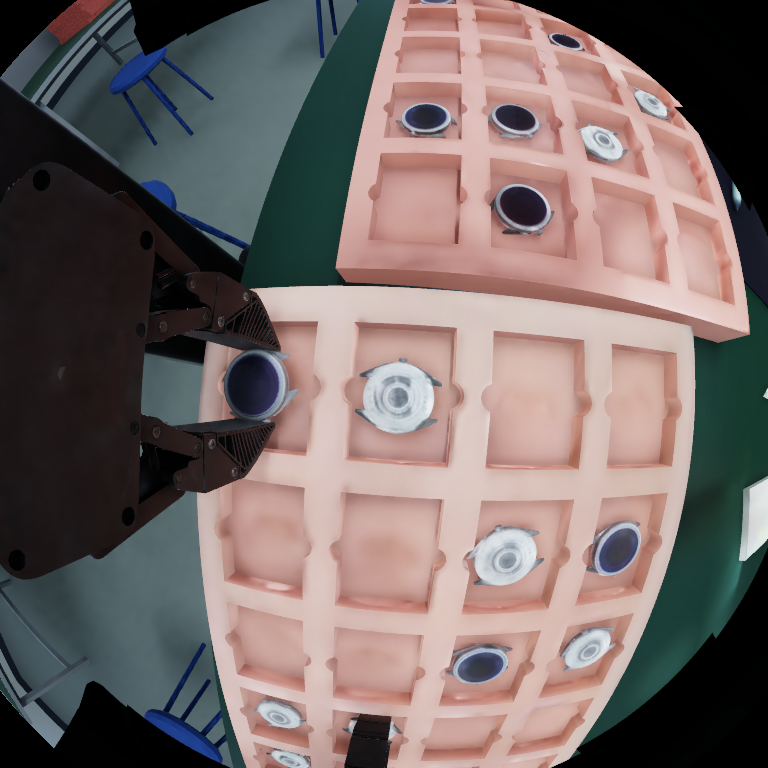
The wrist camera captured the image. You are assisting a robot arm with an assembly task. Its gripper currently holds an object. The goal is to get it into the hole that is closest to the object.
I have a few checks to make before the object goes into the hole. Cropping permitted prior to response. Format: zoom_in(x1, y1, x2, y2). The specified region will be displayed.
zoom_in(140, 240, 380, 480)
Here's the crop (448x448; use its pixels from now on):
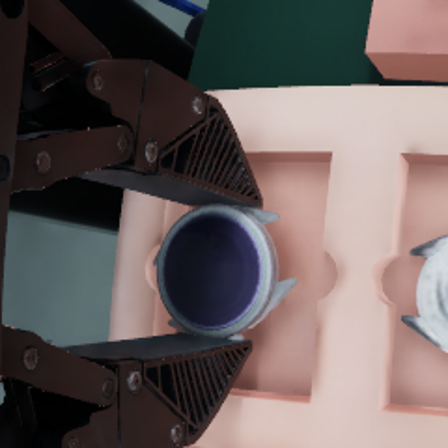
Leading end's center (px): (224, 271)
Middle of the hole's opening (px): (234, 273)
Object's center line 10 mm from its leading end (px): (210, 270)
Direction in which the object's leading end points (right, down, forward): [0.10, 0.04, 0.99]
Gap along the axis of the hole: 1.6 mm
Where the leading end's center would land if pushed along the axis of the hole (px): (226, 272)
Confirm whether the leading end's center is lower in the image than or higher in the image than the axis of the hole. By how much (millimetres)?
0.1 mm higher
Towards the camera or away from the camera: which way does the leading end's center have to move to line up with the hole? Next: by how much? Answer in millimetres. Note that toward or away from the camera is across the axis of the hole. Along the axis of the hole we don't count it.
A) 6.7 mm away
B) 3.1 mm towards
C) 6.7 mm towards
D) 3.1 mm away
B
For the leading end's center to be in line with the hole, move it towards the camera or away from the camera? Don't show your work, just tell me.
Towards
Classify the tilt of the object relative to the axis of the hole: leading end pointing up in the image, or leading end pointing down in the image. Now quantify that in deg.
1 degree up
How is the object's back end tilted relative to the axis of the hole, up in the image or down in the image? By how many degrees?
1 degree down
